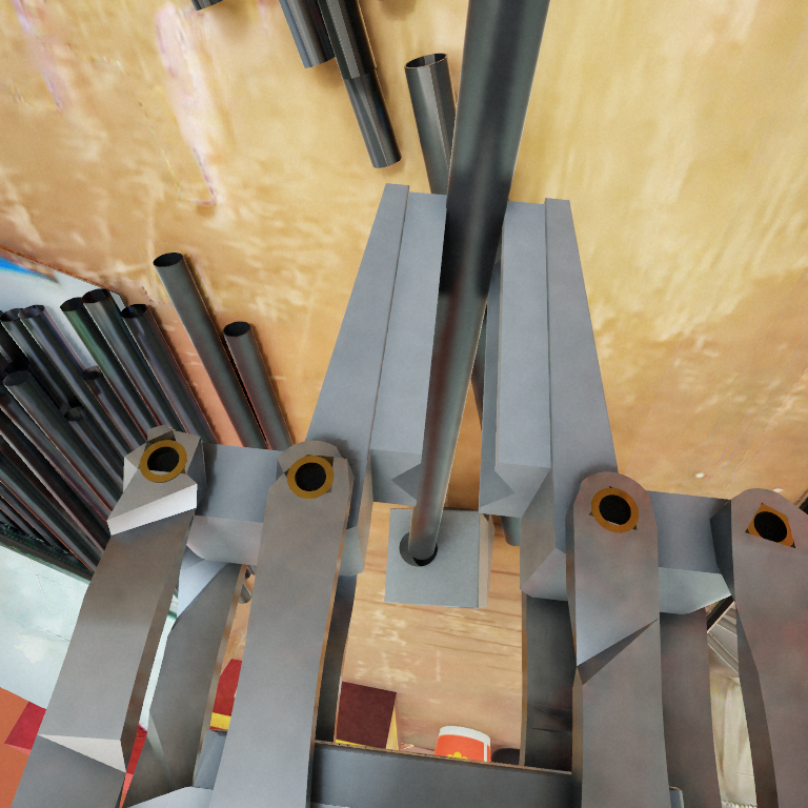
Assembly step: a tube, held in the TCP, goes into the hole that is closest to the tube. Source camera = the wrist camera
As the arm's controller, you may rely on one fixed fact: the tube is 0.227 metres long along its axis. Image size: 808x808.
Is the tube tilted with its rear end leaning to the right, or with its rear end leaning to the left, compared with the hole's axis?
right

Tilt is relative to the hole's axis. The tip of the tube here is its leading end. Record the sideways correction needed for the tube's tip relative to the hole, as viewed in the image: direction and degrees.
Right, 14°

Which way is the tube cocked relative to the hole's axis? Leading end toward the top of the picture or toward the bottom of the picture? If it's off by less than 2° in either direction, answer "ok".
down
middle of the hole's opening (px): (418, 547)
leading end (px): (421, 548)
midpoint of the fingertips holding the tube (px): (469, 246)
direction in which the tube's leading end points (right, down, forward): [-0.03, 0.58, 0.81]

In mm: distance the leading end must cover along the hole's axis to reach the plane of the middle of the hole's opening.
Can't tell exactly from nearly end-on: roughly 0 to 11 mm. A look from the side would settle it.
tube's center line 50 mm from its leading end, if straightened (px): (393, 537)
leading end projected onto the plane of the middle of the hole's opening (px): (422, 548)
